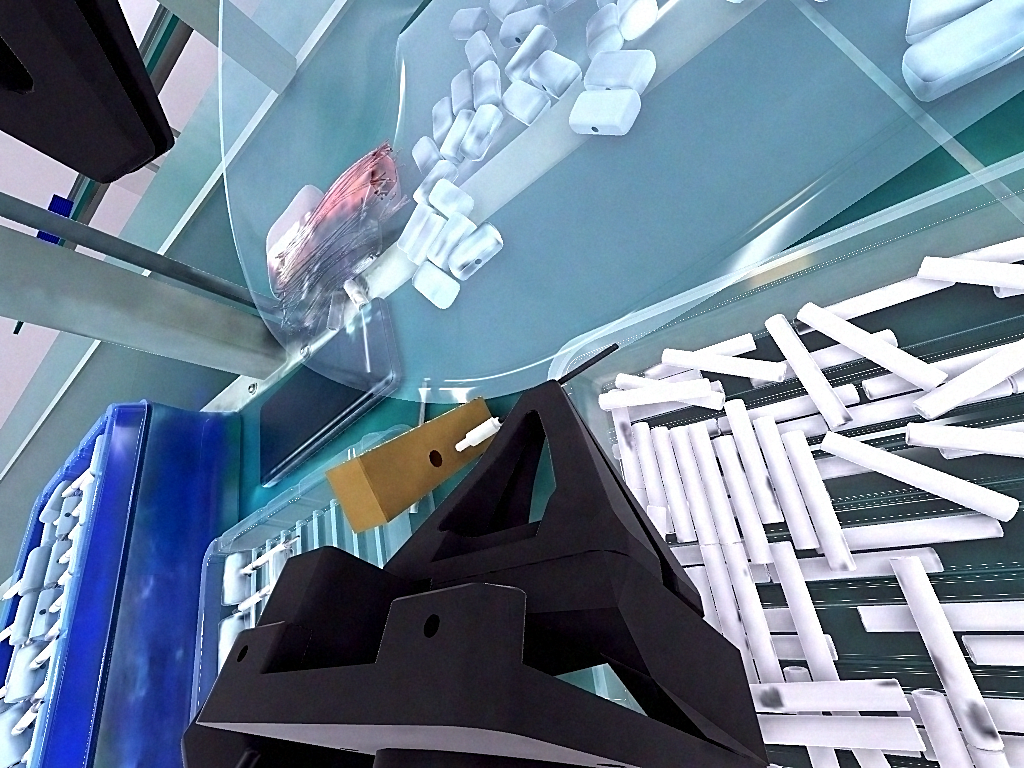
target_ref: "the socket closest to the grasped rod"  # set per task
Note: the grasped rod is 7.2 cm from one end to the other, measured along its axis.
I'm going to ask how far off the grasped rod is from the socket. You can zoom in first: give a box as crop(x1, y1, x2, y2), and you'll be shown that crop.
crop(380, 370, 520, 510)
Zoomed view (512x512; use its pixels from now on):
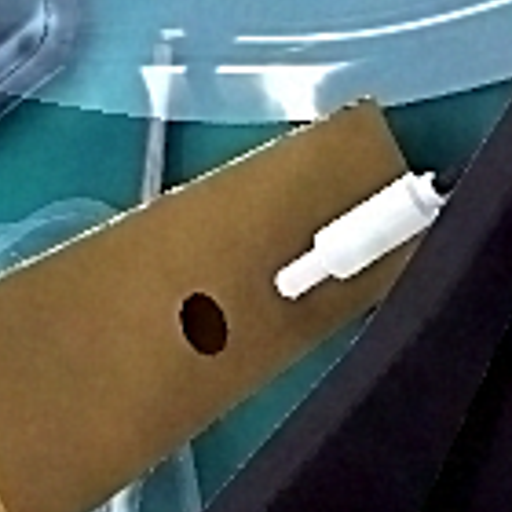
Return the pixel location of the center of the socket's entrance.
(204, 324)
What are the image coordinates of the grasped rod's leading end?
(283, 286)
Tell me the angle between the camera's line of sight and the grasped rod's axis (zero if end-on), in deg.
62
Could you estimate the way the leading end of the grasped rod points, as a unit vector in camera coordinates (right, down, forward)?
[-0.79, 0.53, 0.30]
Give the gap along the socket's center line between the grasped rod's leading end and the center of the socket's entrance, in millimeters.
6.9
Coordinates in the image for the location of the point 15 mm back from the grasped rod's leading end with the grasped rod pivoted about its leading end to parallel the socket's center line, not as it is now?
(391, 241)
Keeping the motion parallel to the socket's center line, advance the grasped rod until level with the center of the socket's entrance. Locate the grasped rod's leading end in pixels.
(237, 305)
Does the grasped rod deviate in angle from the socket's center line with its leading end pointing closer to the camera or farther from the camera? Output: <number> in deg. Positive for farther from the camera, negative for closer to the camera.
-10
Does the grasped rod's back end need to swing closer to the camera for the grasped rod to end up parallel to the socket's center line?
Yes
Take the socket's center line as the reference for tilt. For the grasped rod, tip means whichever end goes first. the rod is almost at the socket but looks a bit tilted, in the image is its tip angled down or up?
its tip is angled down.
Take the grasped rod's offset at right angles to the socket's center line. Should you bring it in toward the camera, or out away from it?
In toward the camera
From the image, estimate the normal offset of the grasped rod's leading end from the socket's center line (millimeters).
5.9
